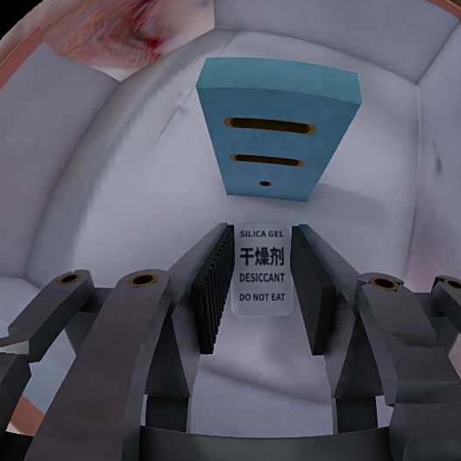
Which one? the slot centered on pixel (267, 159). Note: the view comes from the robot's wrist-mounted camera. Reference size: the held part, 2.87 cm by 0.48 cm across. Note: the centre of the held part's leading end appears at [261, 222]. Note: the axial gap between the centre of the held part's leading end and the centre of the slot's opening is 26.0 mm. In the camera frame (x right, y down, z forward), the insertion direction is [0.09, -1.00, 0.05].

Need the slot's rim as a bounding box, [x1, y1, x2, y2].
[234, 154, 299, 165]
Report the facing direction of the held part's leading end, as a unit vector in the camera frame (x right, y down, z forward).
[-0.01, -0.99, 0.12]
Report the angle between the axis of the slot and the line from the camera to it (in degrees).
59
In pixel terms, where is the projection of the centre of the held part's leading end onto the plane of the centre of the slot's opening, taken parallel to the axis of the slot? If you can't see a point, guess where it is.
[266, 176]
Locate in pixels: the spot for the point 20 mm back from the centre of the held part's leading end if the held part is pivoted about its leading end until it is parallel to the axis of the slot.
[258, 262]
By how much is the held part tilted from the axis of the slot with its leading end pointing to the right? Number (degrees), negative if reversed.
-5
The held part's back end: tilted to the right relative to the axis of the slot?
Yes
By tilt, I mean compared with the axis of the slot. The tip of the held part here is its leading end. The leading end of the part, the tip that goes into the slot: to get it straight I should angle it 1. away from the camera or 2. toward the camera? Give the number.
2
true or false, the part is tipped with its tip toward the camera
false
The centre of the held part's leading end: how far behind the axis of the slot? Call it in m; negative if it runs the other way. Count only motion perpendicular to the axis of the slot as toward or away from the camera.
0.0168
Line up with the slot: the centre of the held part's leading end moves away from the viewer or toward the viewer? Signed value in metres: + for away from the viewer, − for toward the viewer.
-0.0168
